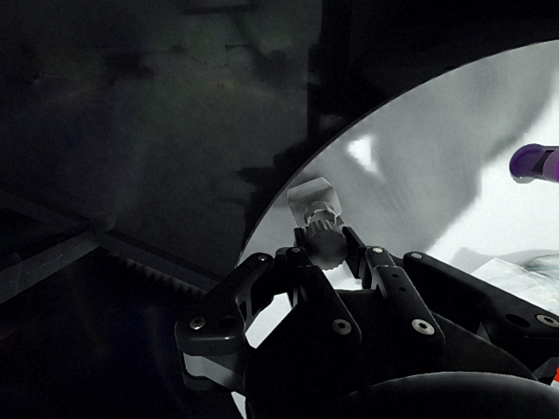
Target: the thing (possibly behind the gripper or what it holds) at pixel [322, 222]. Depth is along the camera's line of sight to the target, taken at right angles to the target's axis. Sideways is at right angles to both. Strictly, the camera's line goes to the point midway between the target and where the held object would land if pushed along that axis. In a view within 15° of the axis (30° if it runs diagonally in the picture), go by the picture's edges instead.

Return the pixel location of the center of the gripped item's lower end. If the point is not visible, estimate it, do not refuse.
(320, 239)

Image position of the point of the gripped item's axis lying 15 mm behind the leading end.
(324, 248)

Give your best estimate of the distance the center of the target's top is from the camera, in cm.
21.0 cm

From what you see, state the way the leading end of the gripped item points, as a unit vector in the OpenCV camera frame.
[-0.01, -0.30, 0.95]

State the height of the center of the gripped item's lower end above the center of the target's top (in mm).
38.6 mm

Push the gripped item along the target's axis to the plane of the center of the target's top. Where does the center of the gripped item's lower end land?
(313, 221)

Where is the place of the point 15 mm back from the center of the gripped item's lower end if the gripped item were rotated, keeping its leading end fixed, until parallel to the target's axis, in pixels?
(324, 248)

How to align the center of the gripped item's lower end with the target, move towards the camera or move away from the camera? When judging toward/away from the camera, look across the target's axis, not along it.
Away

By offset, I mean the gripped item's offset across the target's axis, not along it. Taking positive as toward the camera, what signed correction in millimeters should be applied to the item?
-4.1 mm
